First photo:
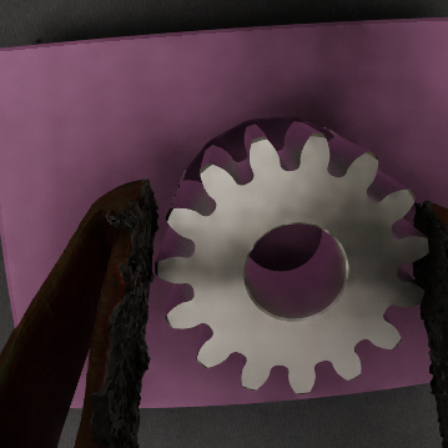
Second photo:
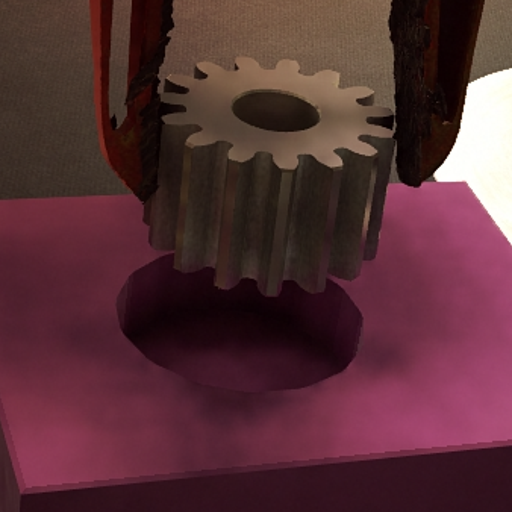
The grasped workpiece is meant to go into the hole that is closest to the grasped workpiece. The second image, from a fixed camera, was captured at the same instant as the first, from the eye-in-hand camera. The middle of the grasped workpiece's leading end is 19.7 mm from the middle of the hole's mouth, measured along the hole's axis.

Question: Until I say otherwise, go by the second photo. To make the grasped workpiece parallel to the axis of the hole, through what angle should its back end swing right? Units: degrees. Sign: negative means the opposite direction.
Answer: +1

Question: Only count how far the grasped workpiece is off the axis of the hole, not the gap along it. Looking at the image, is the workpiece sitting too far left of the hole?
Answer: No

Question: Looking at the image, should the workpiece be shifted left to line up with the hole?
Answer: Yes

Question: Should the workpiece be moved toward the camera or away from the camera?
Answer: away from the camera
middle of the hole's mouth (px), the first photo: (277, 222)
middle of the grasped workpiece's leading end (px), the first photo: (281, 232)
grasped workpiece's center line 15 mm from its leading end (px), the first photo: (289, 254)
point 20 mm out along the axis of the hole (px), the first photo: (285, 244)
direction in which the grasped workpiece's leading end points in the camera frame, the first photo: [-0.05, -0.05, 1.00]
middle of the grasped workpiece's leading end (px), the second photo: (260, 233)
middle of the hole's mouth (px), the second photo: (241, 315)
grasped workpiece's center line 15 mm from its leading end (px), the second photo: (269, 160)
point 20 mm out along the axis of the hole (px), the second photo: (254, 225)
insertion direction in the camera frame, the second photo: [-0.15, 0.82, 0.55]
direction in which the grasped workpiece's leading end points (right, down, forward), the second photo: [-0.13, 0.83, 0.53]
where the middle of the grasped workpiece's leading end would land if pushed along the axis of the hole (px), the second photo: (247, 322)
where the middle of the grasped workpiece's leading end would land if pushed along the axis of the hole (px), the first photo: (274, 212)

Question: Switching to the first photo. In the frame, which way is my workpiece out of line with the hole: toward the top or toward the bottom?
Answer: top

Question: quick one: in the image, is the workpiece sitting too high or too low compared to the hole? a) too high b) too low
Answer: a
